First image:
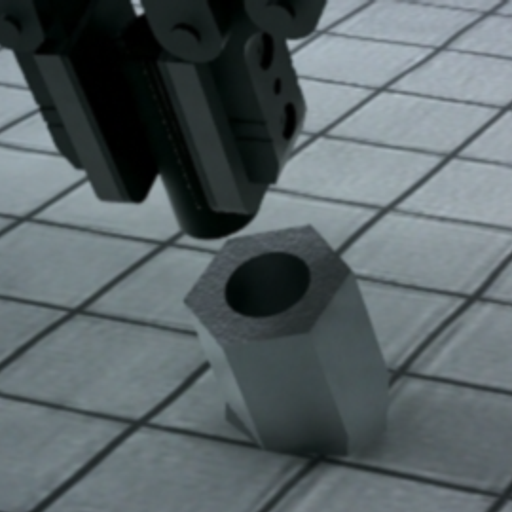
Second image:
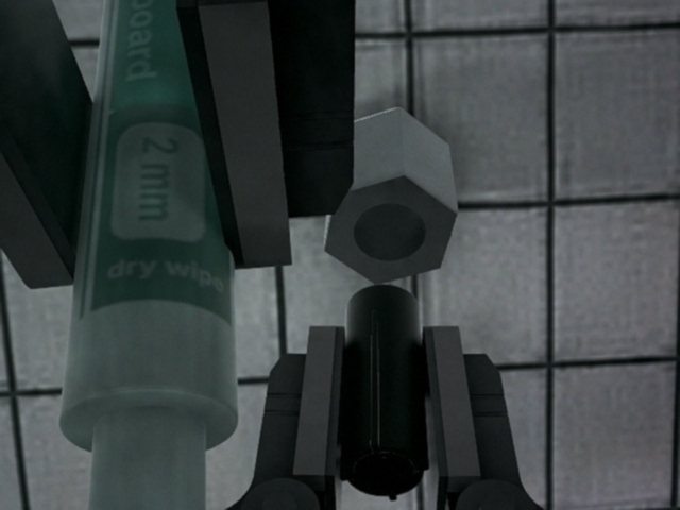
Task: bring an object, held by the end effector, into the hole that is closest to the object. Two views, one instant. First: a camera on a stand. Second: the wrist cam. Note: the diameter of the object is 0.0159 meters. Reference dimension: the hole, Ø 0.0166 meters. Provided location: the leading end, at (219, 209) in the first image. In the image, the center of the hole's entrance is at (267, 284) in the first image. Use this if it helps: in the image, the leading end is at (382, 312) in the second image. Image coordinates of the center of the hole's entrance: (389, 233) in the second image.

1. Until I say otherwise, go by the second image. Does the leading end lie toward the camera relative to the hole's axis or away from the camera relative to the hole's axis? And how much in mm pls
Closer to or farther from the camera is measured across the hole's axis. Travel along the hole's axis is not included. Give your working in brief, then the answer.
The second image: leading end at (382, 312), hole at (389, 233)
The first image: leading end at (219, 209), hole at (267, 284)
Let g be the gap along the axis, d the offset away from the second image's camera, and s the offset to the right in the second image
s ≈ -1.8 mm
In the second image it looks 16.7 mm out along the axis: 0.6 g + 0.8 d + 0.01 s = 16.7
In the first image it looks 15.7 mm out along the axis: 0.72 g - 0.58 d - 0.39 s = 15.7
Solving: g = 23.5 mm, d = 3.3 mm
Final answer: Away, 3.3 mm
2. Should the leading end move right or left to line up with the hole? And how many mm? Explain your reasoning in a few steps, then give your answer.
Leading end at (382, 312), hole at (389, 233)
Gap along the axis ≈ 23.4 mm
Pushed straight in, it lands at (381, 244)
Its miss has a component of 7.8 px left
Scale that way ≈ 4.32 px/mm
Offset = 7.8 / 4.32 = 1.8 mm
Final answer: Right, 1.8 mm
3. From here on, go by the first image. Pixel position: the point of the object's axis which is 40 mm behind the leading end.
(155, 40)
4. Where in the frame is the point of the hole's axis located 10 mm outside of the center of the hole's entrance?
(253, 248)
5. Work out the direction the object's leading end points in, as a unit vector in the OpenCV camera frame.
[0.21, 0.69, 0.69]
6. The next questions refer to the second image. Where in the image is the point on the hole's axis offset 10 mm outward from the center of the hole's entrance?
(390, 260)
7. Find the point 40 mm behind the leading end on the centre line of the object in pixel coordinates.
(383, 465)
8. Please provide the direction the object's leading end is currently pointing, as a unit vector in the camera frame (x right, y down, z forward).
[0.04, -0.60, 0.80]
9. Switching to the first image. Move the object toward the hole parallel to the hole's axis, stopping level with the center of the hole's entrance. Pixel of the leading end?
(253, 296)
